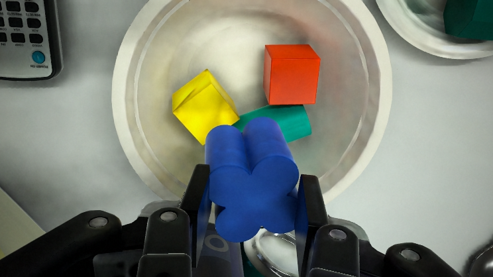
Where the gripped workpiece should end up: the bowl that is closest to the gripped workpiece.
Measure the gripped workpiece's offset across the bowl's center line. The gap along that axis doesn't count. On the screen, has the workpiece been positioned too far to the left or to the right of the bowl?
It has been positioned too far to the left.
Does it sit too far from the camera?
Yes.
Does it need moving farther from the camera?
No.
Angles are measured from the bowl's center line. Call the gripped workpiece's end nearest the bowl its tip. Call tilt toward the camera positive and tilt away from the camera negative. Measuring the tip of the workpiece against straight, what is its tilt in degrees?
+2°
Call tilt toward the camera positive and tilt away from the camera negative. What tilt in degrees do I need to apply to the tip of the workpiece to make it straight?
-2°
